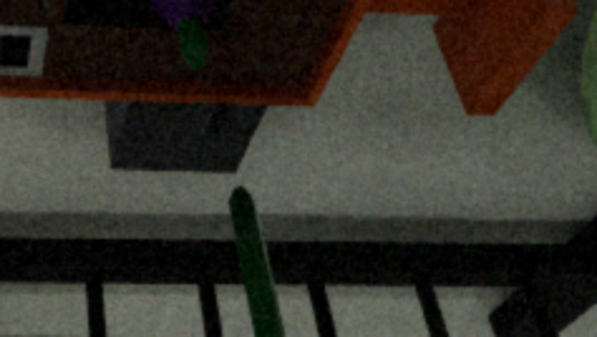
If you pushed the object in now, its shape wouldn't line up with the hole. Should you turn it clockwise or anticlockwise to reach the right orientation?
Turn it clockwise.

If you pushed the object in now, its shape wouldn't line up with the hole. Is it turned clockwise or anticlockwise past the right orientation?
It's turned anticlockwise past it.

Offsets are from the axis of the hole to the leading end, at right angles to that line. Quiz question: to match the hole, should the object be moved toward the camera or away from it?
Toward it

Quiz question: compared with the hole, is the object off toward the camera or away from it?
Away from it

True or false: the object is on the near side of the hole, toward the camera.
False

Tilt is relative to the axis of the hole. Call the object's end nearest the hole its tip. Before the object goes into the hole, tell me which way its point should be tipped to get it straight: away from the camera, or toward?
Toward

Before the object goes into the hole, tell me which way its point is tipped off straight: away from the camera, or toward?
Away
